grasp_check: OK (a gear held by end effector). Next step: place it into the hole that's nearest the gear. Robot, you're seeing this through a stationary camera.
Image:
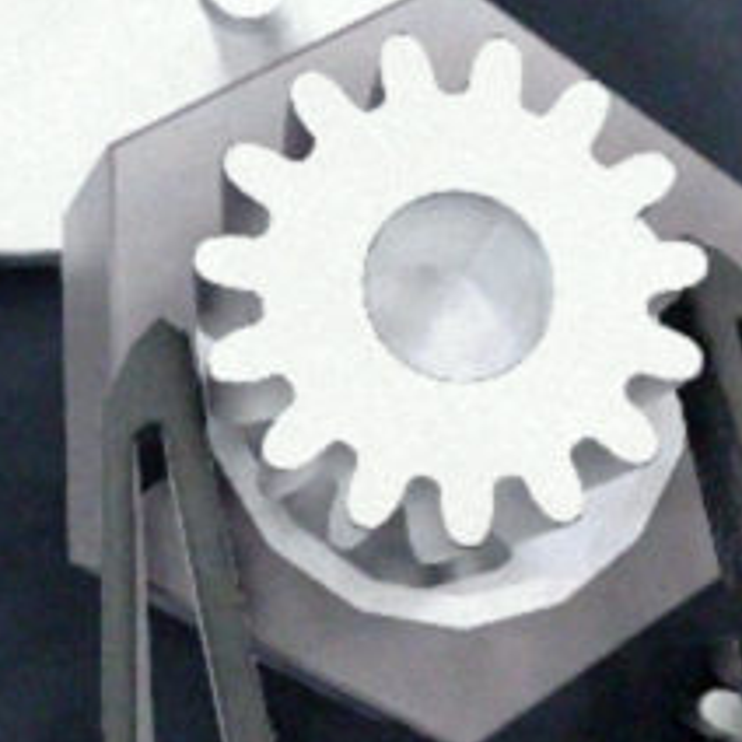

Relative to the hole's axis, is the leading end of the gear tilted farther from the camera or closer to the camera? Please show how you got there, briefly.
Leading end at (422, 344)
20 mm back along its center line: (450, 300)
If it were straight, that would be at (498, 319)
The difference has a component of 38.4 px closer to the camera
At about 11.13 px/mm, that's 38.4 / 11.13 = 3.5 mm
Its rear end leans asin(3.5 / 20) = 10° that way, so its leading end points farther from the camera
Final answer: farther
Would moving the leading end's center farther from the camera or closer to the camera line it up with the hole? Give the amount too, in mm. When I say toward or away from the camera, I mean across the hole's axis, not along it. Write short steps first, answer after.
Leading end at (422, 344), hole at (459, 366)
Gap along the axis ≈ 7.0 mm
Pushed straight in, it lands at (400, 351)
Its miss has a component of 52.6 px closer to the camera
Scale that way ≈ 9.41 px/mm
Offset = 52.6 / 9.41 = 5.6 mm
Final answer: 5.6 mm farther
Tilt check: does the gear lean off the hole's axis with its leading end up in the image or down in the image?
down
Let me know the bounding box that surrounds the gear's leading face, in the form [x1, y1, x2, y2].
[198, 129, 633, 559]
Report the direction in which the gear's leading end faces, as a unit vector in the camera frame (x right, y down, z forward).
[-0.19, 0.05, 0.98]
